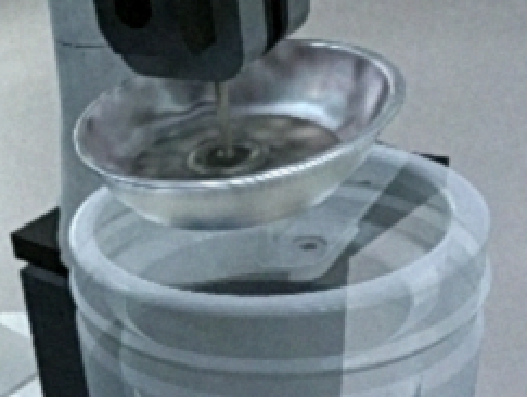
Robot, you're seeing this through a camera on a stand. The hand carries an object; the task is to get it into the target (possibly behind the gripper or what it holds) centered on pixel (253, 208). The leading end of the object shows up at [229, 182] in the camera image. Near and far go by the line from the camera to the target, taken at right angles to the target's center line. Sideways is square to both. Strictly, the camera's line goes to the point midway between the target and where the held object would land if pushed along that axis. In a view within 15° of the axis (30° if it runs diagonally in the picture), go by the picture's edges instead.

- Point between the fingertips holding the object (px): [205, 9]
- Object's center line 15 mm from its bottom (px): [222, 104]
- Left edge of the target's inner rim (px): [92, 218]
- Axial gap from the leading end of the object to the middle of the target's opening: 4.8 mm
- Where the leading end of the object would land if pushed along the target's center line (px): [230, 207]
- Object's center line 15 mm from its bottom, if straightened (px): [227, 99]
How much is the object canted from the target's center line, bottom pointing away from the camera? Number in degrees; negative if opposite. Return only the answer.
7
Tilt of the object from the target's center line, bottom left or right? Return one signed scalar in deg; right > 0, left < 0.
3
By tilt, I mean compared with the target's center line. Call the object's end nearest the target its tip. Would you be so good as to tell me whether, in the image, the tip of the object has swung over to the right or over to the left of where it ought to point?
It has swung 3° over to the right.
